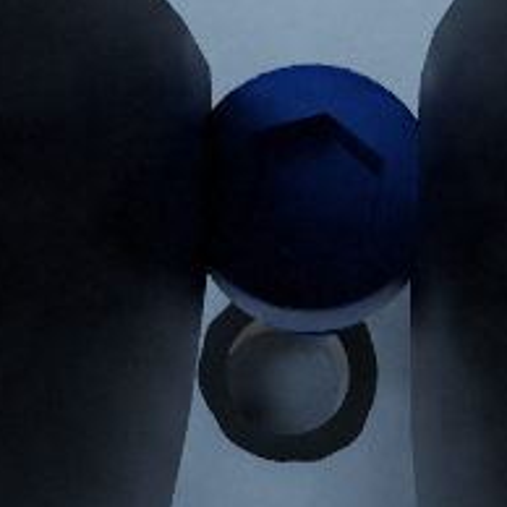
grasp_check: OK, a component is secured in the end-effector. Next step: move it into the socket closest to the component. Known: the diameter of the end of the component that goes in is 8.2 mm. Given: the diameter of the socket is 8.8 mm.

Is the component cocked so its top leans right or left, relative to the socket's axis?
left

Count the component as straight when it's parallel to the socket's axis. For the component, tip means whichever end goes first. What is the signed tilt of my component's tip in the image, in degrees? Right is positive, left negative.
6°

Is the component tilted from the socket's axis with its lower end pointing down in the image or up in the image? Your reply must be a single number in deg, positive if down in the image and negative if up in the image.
-2

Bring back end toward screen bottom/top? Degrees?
Toward screen top, 2°

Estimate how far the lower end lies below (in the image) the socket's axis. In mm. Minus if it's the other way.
-3.7

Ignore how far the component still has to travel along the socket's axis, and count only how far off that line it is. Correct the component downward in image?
Yes

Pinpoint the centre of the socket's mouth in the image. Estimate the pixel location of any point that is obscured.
(288, 371)

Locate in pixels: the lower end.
(315, 271)

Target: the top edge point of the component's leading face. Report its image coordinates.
(316, 206)

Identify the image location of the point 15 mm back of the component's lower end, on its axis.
(313, 230)

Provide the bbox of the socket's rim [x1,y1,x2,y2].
[226, 309, 350, 434]

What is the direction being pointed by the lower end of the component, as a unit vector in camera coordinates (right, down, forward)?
[-0.01, 0.30, 0.95]

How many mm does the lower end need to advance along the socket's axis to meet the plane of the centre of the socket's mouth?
Unclear when looking along the axis: roughly 13 to 29 mm. A look from the side would settle it.

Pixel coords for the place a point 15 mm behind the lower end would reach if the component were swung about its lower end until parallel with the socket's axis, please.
(341, 222)

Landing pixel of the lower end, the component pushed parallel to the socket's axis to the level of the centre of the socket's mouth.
(290, 319)

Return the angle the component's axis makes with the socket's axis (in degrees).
6
